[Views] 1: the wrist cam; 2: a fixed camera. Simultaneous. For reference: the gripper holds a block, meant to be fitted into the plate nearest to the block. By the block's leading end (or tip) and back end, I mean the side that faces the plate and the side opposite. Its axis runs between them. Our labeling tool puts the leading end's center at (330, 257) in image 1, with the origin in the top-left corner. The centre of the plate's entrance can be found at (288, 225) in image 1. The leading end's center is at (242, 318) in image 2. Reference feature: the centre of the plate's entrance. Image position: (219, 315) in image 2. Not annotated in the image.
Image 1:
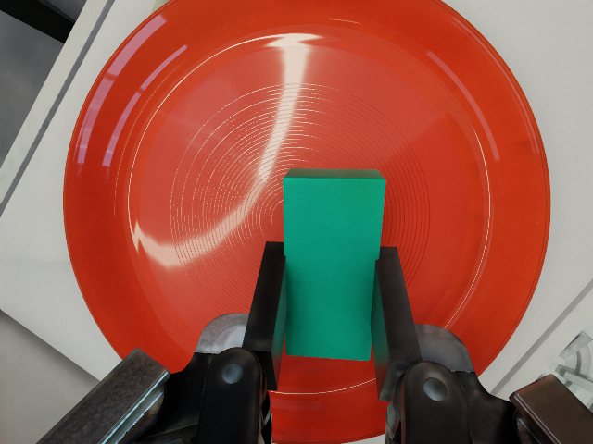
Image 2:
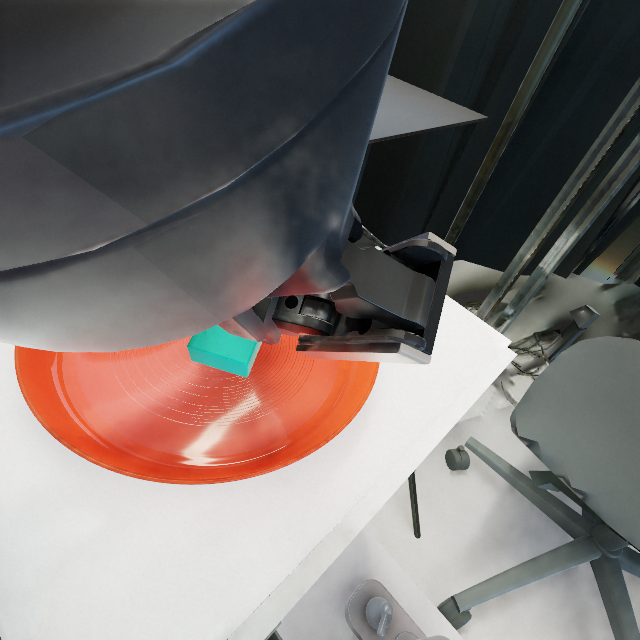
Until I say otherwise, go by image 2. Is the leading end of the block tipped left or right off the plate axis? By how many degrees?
right, 4.4°

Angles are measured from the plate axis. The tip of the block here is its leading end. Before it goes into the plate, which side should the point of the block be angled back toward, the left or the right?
It should be angled back toward the left.

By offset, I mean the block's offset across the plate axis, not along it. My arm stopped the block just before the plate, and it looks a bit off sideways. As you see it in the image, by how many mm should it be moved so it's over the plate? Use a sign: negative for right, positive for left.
+12 mm

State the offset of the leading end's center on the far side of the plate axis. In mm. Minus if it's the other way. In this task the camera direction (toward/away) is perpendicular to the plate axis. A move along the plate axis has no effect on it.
-13

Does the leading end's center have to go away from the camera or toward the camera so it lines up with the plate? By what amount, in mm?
away, 13 mm

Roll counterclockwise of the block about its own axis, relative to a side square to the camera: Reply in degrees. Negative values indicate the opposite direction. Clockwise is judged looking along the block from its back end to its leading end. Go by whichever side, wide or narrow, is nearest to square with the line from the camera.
-22.5

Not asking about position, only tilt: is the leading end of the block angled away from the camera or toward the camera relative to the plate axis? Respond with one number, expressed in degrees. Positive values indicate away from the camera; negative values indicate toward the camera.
11.9

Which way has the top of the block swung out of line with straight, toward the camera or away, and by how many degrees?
Toward the camera, 11.9°
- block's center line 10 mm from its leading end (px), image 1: (330, 270)
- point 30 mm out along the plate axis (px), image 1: (276, 238)
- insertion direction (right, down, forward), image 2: [-0.21, 0.69, 0.69]
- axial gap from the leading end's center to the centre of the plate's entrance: 13 mm
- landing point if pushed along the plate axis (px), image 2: (241, 334)
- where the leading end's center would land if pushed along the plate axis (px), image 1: (329, 249)

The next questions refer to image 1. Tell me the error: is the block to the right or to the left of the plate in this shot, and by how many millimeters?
To the right, 16 millimeters

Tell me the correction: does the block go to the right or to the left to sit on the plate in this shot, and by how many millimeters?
To the left, 16 millimeters

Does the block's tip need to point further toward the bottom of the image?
Yes
